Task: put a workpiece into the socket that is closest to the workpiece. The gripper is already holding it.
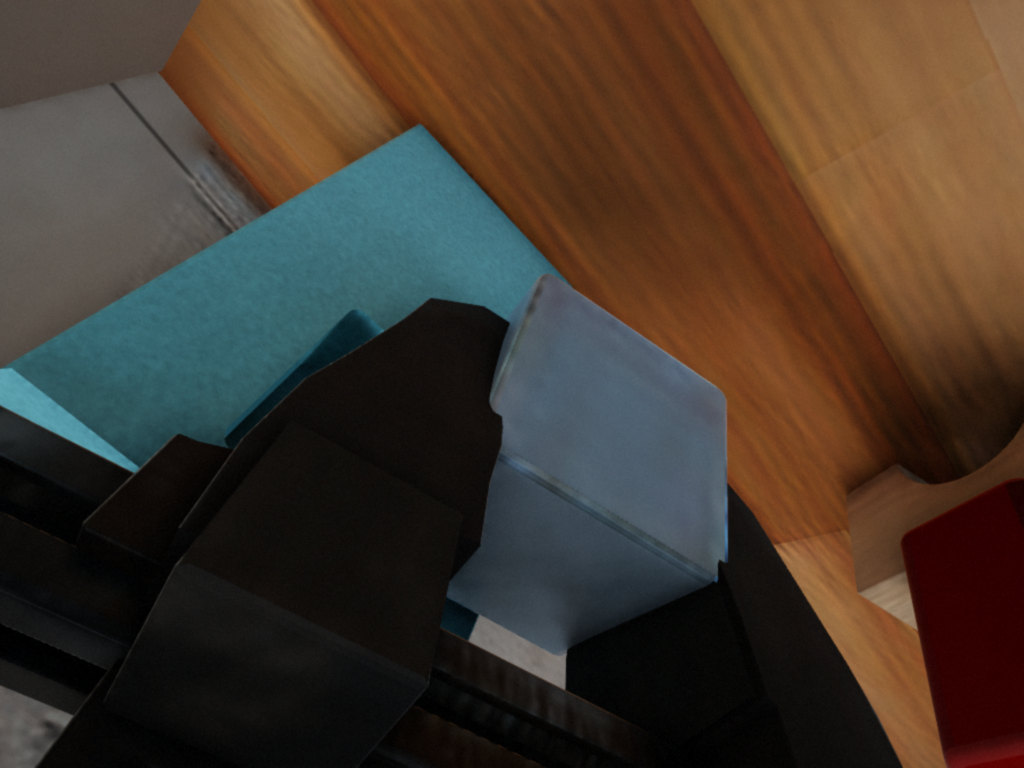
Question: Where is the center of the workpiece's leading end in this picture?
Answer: x=498, y=516
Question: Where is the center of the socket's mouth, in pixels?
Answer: x=384, y=440
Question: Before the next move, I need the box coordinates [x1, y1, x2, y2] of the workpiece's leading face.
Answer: [363, 393, 597, 663]
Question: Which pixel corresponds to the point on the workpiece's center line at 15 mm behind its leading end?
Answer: x=555, y=469
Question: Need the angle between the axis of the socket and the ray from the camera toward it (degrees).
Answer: 38.8
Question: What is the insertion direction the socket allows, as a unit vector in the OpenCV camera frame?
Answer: [-0.65, 0.44, 0.62]
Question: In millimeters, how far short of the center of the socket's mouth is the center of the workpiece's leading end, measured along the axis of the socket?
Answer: 4 mm
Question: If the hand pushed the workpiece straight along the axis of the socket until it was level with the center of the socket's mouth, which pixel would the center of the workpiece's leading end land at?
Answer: x=479, y=525
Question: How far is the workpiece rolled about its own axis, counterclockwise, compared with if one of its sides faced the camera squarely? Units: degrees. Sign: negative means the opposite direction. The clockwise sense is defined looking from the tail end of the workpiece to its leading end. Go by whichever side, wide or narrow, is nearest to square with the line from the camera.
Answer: +26.8
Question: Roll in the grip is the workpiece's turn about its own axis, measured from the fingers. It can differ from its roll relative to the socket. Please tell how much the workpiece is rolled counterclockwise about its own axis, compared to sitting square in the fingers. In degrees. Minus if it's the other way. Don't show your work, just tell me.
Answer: -1.0
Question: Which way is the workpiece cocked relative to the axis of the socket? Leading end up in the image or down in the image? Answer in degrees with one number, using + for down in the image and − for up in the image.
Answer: +9.1
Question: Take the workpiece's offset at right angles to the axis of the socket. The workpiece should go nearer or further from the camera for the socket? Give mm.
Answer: Nearer, 7 mm.
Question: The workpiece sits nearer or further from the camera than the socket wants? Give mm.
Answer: Further, 7 mm.
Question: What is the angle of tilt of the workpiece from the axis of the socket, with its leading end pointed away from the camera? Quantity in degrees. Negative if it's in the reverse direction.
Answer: +5.7
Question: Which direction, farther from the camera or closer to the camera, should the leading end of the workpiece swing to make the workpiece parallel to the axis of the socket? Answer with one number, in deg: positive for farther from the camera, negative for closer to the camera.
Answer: -5.7
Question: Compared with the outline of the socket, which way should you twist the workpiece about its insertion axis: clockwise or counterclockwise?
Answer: Twist it clockwise.
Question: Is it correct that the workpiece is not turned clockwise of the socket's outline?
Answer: Yes
